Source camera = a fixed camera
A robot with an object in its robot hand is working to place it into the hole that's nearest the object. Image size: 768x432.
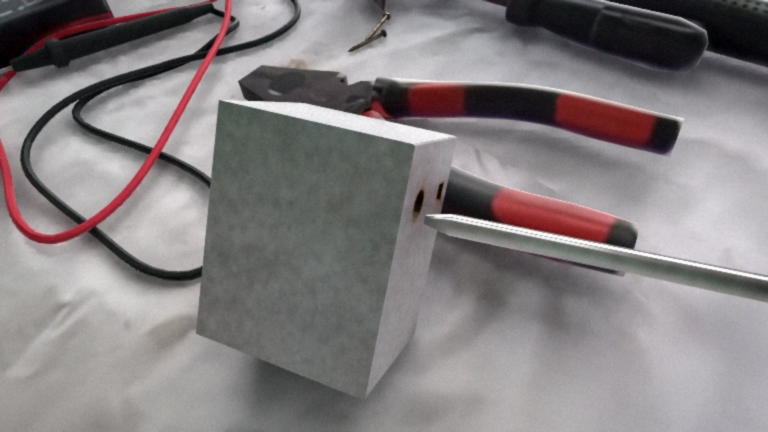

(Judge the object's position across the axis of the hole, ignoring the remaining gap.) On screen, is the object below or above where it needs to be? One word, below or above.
below
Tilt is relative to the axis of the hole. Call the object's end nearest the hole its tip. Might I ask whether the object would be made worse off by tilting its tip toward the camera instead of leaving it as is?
No
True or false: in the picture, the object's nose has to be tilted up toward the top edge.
True
